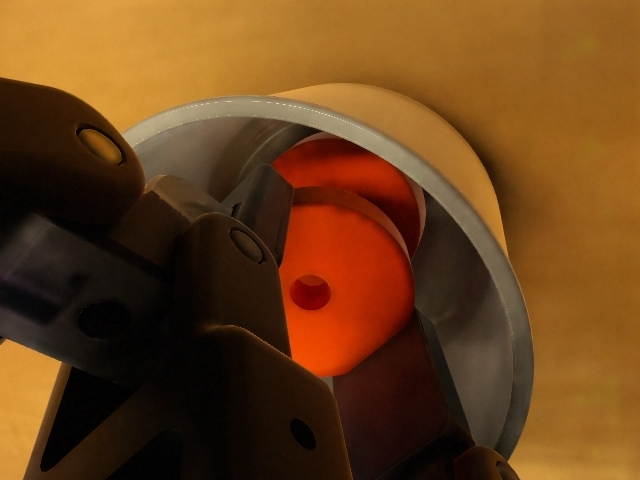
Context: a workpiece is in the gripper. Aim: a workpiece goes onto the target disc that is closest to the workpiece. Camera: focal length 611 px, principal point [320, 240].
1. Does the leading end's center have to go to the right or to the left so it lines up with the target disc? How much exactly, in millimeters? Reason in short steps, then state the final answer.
Leading end at [317, 272], target disc at [333, 223]
Gap along the axis ≈ 13.1 mm
Pushed straight on, it lands at [334, 247]
Its miss has a component of 1.7 px to the right
Scale that way ≈ 4.48 px/mm
Offset = 1.7 / 4.48 = 0.4 mm
So: 0.4 mm left

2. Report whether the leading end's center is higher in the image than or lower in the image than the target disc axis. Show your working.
Leading end at [317, 272], target disc at [333, 223]
Gap along the axis ≈ 13.1 mm
Pushed straight on, it lands at [334, 247]
Its miss has a component of 23.9 px toward the bottom of the picture
Scale that way ≈ 4.28 px/mm
Offset = 23.9 / 4.28 = 5.6 mm
So: lower

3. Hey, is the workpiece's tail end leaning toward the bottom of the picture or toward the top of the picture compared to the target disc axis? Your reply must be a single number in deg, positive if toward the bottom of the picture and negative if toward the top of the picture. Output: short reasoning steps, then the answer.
Leading end at [317, 272]
10 mm back along its center line: [316, 297]
If it were straight, that would be at [301, 295]
The difference has a component of 0.9 px toward the bottom of the picture
At about 4.81 px/mm, that's 0.9 / 4.81 = 0.2 mm
Its tail end leans asin(0.2 / 10) = 1° that way, so its leading end points toward the top of the picture
So: 1
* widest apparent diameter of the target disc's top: 172 px
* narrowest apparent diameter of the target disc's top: 152 px
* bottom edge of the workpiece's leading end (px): [317, 350]
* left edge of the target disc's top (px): [253, 214]
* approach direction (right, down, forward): [0.29, -0.37, 0.88]
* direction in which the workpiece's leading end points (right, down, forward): [0.02, -0.40, 0.91]
